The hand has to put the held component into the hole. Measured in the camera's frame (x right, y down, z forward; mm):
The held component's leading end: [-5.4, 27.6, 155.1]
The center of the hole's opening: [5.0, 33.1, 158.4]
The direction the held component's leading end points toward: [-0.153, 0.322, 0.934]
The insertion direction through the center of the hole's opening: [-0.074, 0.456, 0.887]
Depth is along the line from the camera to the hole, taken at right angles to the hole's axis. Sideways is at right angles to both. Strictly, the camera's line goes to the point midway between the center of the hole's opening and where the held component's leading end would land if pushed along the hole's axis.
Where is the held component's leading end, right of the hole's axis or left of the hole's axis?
Left
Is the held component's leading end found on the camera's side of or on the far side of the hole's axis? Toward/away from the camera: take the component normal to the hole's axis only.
Far side
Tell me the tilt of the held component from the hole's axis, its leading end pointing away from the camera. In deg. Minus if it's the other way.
7
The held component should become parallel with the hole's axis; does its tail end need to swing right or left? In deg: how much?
6 degrees left
